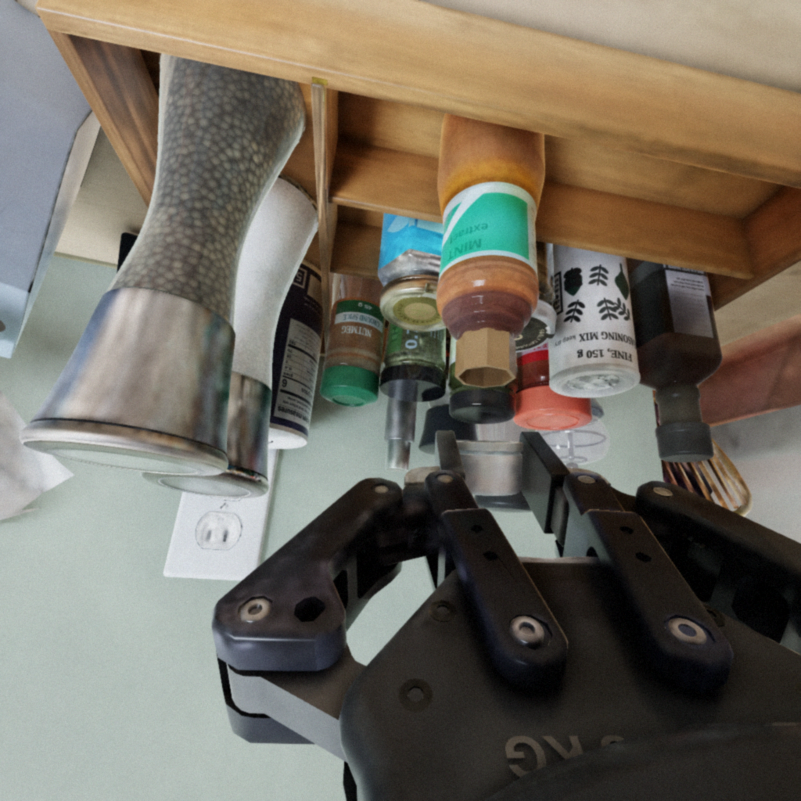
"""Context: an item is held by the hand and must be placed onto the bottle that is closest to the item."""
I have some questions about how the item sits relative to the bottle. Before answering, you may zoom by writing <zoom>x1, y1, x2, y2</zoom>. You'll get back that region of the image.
<zoom>330, 310, 550, 530</zoom>
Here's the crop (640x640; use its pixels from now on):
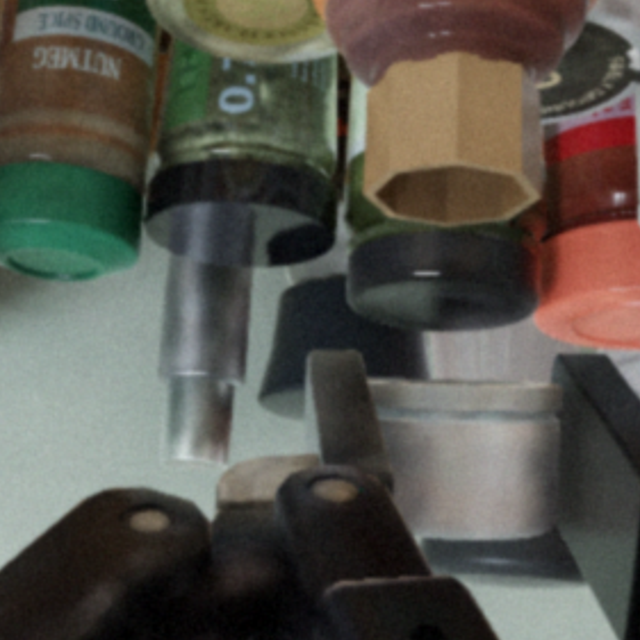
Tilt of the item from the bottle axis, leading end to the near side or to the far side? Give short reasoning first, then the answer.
If it were straight, the item would be seen about 76° from end-on
It's seen about 91° from end-on
Its tail end leans 91 - 76 = 15° to the far side, so its leading end points to the near side
So: near side
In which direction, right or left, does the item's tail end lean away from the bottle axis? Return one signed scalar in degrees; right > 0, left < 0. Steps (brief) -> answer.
Leading end at (449, 381)
10 mm back along its center line: (449, 455)
If it were straight, that would be at (449, 454)
The difference has a component of 0.5 px right
At about 7.57 px/mm, that's 0.5 / 7.57 = 0.1 mm
Its tail end leans asin(0.1 / 10) = 1° that way, so its leading end points left
So: 1
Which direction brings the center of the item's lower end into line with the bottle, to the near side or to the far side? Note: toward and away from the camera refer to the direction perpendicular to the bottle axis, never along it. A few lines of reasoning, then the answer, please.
Leading end at (449, 381), bottle at (451, 196)
Gap along the axis ≈ 26.6 mm
Pushed straight on, it lands at (452, 201)
Its miss has a component of 4.8 px to the far side
Scale that way ≈ 2.65 px/mm
Offset = 4.8 / 2.65 = 1.8 mm
So: near side
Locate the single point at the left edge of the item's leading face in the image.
(339, 379)
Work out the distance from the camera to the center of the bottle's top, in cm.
17.7 cm
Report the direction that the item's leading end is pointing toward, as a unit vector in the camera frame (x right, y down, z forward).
[0.02, -1.00, 0.07]
